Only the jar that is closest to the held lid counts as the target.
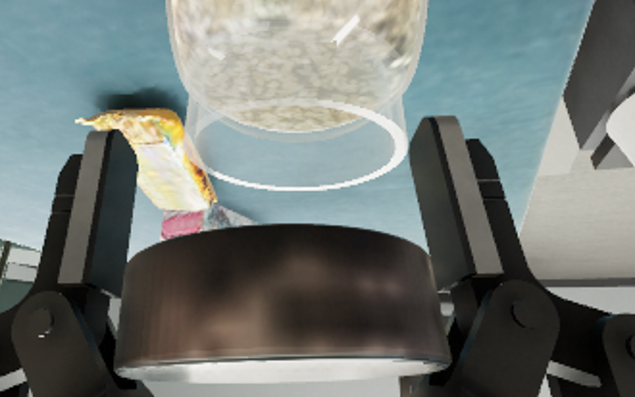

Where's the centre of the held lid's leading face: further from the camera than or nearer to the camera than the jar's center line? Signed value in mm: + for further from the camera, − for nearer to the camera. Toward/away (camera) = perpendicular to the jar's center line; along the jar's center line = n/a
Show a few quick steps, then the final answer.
Leading end at (276, 272), jar at (292, 154)
Gap along the axis ≈ 32.8 mm
Pushed straight on, it lands at (278, 139)
Its miss has a component of 14.5 px nearer to the camera
Scale that way ≈ 1.56 px/mm
Offset = 14.5 / 1.56 = 9.3 mm
Answer: -9.3

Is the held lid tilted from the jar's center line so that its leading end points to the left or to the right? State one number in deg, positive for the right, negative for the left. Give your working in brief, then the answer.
Leading end at (276, 272)
10 mm back along its center line: (278, 321)
If it were straight, that would be at (275, 321)
The difference has a component of 3.0 px to the right
At about 4.72 px/mm, that's 3.0 / 4.72 = 0.6 mm
Its tail end leans asin(0.6 / 10) = 3° that way, so its leading end points to the left
Answer: -3

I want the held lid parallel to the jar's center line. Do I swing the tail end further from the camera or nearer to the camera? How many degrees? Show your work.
If it were straight, the held lid would be seen about 80° from end-on
It's seen about 76° from end-on
Its tail end leans 80 - 76 = 4° nearer to the camera, so its leading end points further from the camera
Answer: 4° further

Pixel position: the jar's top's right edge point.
(406, 155)
